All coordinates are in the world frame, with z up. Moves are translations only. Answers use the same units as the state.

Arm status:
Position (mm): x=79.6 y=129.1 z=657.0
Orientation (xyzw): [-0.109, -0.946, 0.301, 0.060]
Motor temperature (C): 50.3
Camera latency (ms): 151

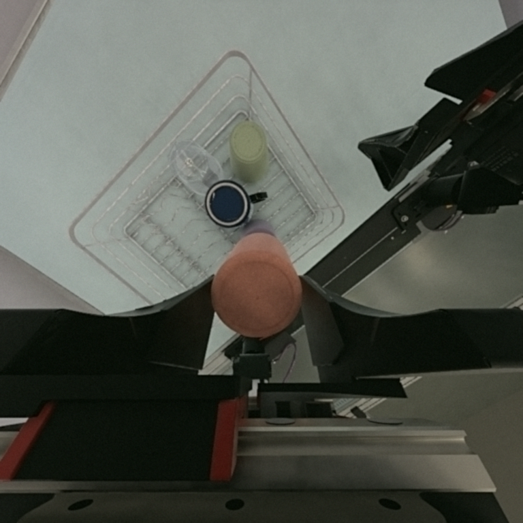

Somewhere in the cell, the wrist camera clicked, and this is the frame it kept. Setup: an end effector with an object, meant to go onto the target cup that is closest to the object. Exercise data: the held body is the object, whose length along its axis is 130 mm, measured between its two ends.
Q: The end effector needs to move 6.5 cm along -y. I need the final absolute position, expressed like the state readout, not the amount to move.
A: x=79.6 y=64.1 z=657.0

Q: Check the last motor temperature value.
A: 50.3 C
